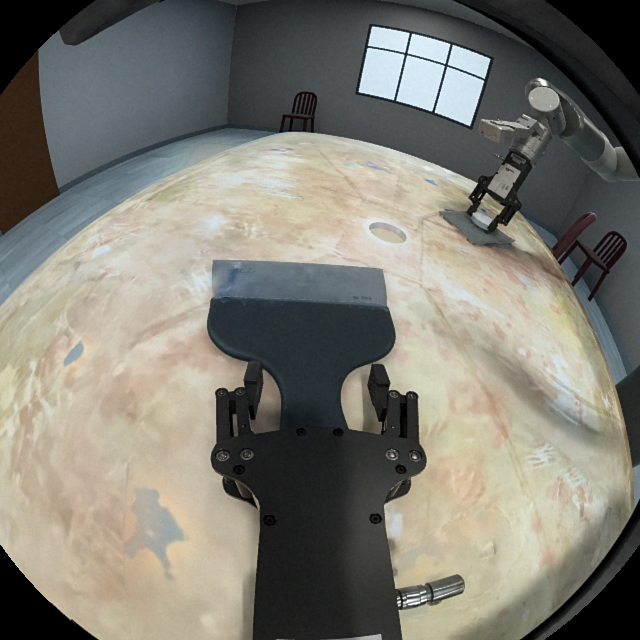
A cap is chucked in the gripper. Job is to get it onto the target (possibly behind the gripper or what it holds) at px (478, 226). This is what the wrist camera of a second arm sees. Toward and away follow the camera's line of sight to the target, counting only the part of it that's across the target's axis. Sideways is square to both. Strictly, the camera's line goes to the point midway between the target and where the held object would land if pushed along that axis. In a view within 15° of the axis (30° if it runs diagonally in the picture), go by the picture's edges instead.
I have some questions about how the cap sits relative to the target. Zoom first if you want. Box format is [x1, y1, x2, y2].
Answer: [420, 160, 560, 300]
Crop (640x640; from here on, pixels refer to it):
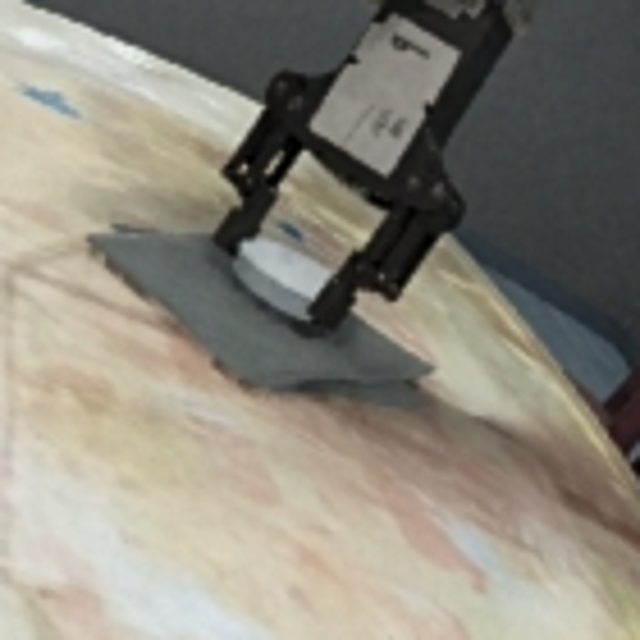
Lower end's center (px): (287, 290)
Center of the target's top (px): (267, 302)
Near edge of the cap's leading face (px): (279, 308)
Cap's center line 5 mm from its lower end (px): (292, 280)
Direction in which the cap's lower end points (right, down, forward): [-0.08, 0.64, 0.76]
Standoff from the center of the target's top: 4.3 mm
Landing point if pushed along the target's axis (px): (283, 299)
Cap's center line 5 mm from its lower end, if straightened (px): (292, 280)
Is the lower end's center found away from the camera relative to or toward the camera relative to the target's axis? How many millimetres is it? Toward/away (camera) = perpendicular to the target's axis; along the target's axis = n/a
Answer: Hard to tell from this view: somewhere between 12.0 mm away and 40.0 mm away. I'd look again from closer, or from another side.
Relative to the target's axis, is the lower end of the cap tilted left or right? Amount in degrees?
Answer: Right, 2 degrees
